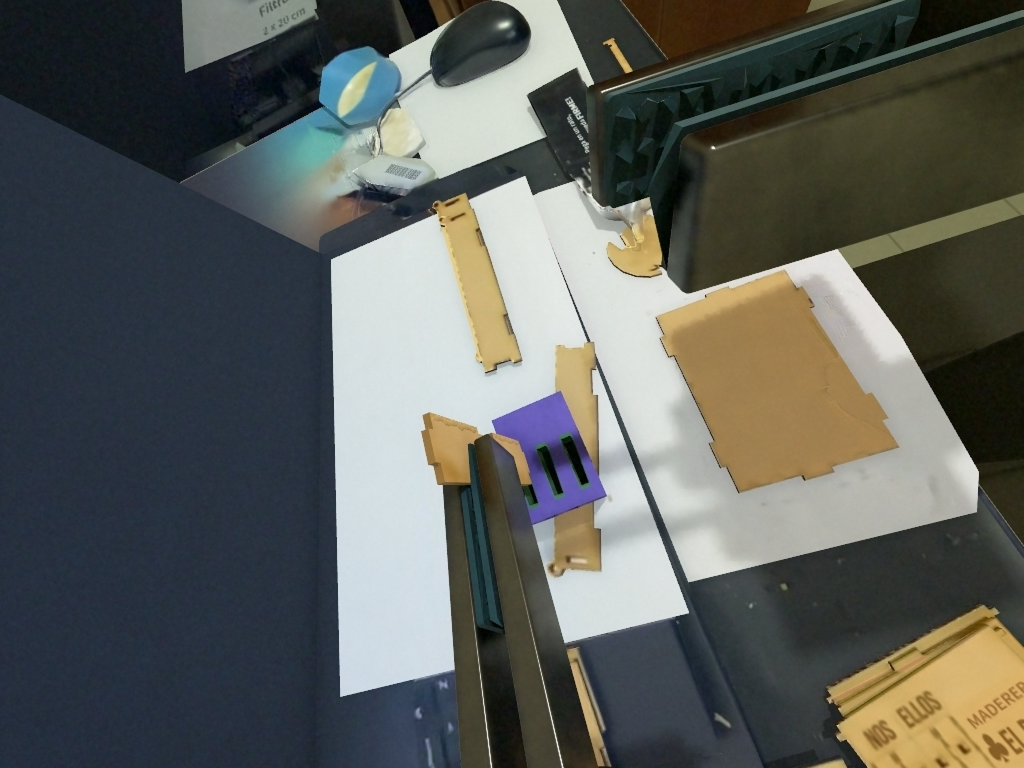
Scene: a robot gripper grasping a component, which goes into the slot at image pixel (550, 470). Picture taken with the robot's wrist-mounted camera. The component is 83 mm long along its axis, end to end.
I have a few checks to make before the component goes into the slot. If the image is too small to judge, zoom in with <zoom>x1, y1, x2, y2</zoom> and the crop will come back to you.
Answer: <zoom>470, 400, 610, 540</zoom>
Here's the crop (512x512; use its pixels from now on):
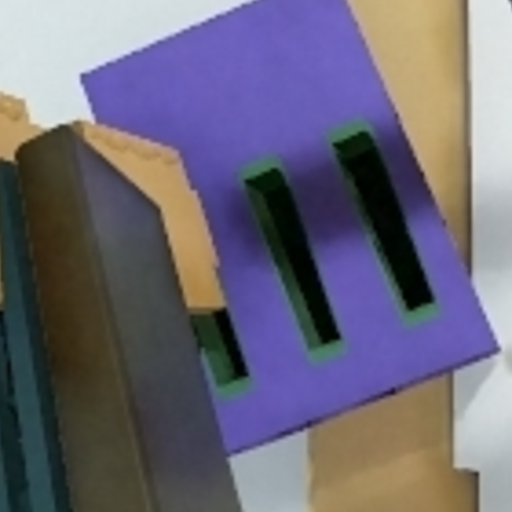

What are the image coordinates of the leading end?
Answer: (199, 231)

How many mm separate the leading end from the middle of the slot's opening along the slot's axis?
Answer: Hard to tell when looking along the axis: probably 0 to 17 mm. A look from the side would settle it.

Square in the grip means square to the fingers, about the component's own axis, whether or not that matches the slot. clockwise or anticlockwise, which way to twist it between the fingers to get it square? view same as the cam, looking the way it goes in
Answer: anticlockwise

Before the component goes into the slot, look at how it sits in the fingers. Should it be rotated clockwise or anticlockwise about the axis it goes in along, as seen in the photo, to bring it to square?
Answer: It should be rotated anticlockwise.

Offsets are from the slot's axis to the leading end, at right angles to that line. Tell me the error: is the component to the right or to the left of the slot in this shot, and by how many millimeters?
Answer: To the left, 11.9 millimeters

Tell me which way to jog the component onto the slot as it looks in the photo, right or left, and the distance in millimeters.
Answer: Right, 11.9 millimeters

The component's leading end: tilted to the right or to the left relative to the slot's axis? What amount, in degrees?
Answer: Right, 6.8°

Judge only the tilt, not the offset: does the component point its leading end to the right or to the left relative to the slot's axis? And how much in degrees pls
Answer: Right, 6.8°

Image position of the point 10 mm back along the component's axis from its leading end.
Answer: (173, 226)

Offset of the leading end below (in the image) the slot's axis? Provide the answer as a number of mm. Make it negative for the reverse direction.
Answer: -3.2

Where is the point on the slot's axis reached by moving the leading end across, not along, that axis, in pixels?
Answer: (290, 254)

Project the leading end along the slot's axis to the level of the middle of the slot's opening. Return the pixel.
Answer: (204, 233)

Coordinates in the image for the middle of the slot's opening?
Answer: (294, 256)
